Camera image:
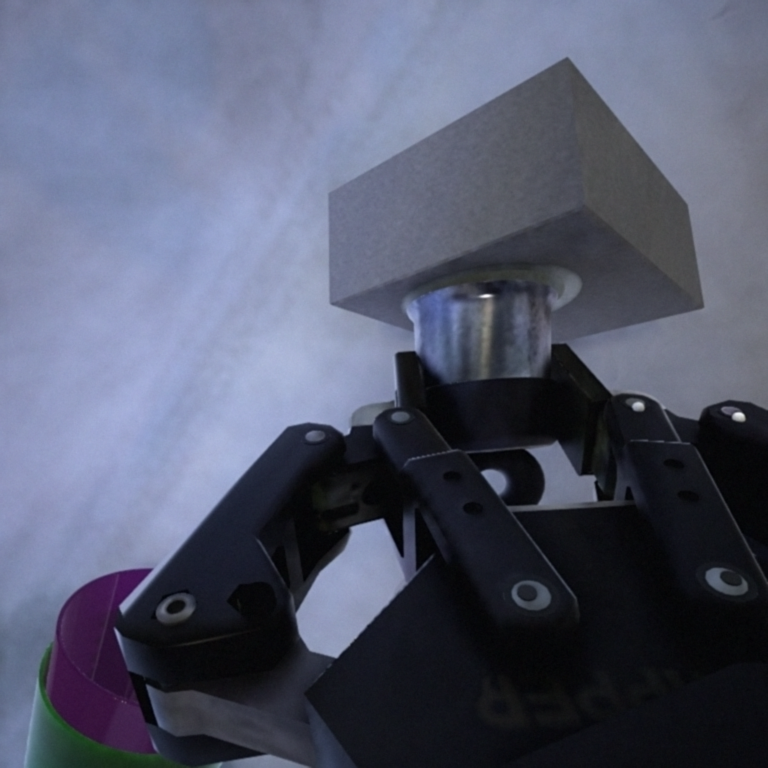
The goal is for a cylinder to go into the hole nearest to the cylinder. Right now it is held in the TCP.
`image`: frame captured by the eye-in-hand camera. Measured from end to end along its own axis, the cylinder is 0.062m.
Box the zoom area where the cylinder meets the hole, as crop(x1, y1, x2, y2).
crop(270, 200, 660, 590)
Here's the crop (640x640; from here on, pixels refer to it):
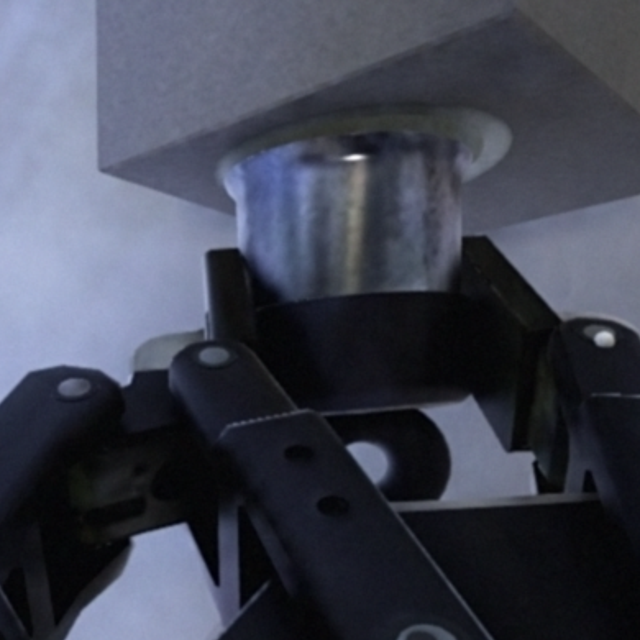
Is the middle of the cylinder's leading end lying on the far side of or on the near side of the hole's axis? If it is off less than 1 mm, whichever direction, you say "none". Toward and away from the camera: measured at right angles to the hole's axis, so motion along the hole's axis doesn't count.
near side
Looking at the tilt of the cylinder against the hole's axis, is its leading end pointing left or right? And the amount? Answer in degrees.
right, 1 degree
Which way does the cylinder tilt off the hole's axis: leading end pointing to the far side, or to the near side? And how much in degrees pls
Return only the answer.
near side, 3 degrees
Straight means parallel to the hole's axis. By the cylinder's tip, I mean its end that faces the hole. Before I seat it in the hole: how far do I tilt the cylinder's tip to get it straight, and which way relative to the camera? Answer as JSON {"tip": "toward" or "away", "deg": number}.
{"tip": "away", "deg": 3}
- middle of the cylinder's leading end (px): (345, 171)
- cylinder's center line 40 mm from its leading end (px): (359, 401)
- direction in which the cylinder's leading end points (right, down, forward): [-0.03, -0.98, 0.17]
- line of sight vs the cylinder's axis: 73 degrees
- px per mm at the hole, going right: 5.6
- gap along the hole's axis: 3.5 mm
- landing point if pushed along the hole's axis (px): (344, 153)
